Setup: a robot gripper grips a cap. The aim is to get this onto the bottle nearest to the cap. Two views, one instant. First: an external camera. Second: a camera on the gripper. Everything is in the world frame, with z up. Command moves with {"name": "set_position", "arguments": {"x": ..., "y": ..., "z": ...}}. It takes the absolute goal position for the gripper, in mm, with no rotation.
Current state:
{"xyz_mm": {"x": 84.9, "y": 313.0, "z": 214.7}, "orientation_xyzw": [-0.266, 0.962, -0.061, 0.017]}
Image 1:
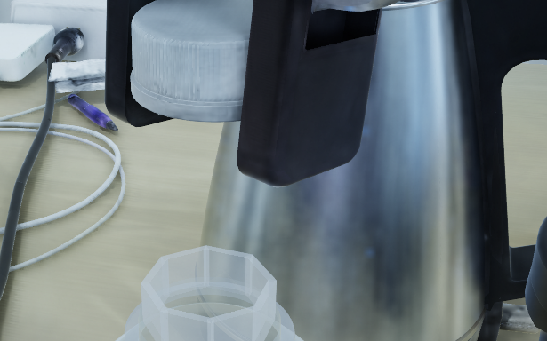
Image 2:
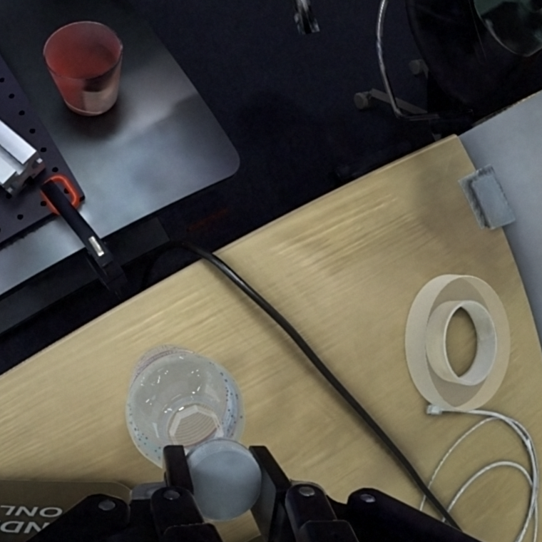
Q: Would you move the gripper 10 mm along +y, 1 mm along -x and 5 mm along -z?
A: {"name": "set_position", "arguments": {"x": 83.9, "y": 323.0, "z": 209.7}}
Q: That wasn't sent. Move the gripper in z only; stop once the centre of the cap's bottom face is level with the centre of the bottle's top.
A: {"name": "set_position", "arguments": {"x": 84.9, "y": 313.0, "z": 181.4}}
